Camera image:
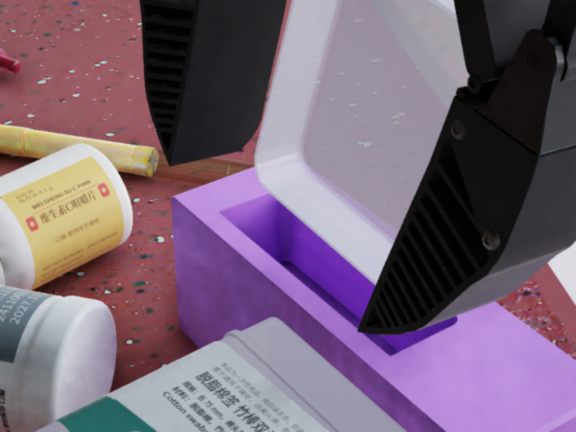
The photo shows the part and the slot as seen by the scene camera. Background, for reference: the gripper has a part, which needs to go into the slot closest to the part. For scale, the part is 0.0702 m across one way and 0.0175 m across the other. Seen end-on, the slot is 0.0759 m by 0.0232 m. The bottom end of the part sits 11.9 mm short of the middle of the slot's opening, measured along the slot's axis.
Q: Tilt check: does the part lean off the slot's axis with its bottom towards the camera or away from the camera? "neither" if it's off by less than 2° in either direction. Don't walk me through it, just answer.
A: neither
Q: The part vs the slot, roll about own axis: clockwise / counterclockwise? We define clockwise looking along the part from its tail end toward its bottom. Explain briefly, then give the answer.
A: Across its bottom, its midline runs from (281, 175) to (446, 317)
Matched to the slot, that would run from (289, 173) to (438, 320)
So it's rolled about 5° counterclockwise
Answer: Counterclockwise
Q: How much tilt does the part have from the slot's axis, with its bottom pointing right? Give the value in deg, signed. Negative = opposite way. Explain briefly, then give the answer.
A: Bottom at (359, 242)
50 mm back along its center line: (413, 71)
If it were straight, that would be at (366, 64)
The difference has a component of 47.6 px right
At about 4.35 px/mm, that's 47.6 / 4.35 = 10.9 mm
Its tail end leans asin(10.9 / 50) = 13° that way, so its bottom points left
Answer: -13
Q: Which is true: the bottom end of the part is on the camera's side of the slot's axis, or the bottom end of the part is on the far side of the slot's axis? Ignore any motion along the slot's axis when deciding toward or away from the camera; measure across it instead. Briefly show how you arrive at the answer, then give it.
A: Bottom at (359, 242), slot at (333, 263)
Gap along the axis ≈ 11.9 mm
Pushed straight in, it lands at (358, 280)
Its miss has a component of 16.4 px towards the camera
Scale that way ≈ 2.28 px/mm
Offset = 16.4 / 2.28 = 7.2 mm
Answer: Camera's side
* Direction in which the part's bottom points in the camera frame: [-0.22, 0.80, 0.56]
